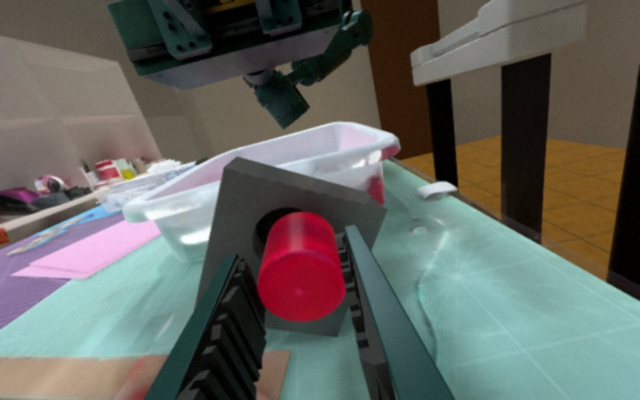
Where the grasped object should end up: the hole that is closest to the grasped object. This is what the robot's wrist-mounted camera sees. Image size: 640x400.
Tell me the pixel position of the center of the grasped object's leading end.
(301, 242)

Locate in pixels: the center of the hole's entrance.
(286, 239)

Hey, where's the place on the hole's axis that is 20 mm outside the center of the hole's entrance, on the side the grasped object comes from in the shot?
(287, 263)

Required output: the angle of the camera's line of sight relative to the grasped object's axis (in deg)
32

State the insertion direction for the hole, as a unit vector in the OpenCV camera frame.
[-0.15, -0.30, 0.94]

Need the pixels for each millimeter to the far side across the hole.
2.0

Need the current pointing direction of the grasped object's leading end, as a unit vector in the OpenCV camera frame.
[-0.07, -0.39, 0.92]

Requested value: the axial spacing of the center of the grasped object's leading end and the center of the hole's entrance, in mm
8.1

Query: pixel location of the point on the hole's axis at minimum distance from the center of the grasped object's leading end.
(286, 248)

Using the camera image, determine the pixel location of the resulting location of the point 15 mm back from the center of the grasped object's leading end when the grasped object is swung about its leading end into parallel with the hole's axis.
(304, 260)

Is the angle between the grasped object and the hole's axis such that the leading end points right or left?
right

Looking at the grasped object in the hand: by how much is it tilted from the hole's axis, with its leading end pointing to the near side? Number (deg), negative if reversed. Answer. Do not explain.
5

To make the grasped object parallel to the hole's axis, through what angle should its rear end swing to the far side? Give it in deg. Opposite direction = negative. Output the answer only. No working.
-5

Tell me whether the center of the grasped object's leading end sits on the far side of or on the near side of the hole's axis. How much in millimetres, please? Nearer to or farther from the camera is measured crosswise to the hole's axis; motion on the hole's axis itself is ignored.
2.0 mm to the near side

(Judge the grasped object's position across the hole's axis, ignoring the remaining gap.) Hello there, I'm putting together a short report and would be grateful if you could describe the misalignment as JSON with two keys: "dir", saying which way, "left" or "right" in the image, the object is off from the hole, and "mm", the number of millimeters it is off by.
{"dir": "right", "mm": 6.4}

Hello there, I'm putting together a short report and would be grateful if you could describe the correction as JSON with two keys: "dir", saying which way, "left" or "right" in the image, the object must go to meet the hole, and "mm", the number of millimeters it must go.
{"dir": "left", "mm": 6.4}
